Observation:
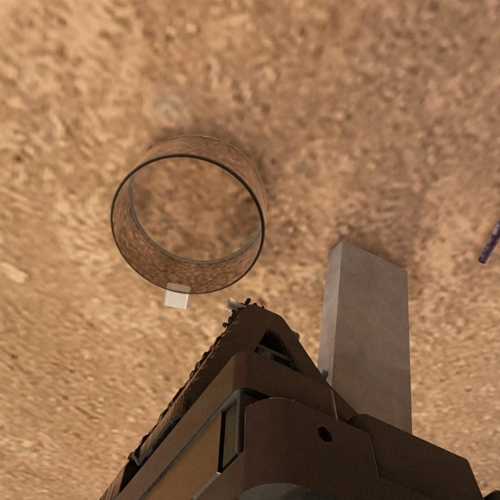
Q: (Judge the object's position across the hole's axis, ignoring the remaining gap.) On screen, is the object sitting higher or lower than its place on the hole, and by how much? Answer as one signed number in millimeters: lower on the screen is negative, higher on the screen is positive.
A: +8.3 mm

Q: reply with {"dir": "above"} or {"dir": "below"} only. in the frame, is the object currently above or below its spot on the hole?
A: {"dir": "above"}

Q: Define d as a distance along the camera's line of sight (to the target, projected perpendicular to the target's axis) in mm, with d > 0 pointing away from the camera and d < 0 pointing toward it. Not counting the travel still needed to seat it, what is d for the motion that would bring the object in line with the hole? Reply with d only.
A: -1.3

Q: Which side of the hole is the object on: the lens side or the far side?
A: the far side

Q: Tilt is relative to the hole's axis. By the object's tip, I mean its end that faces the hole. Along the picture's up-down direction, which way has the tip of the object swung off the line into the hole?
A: Downward
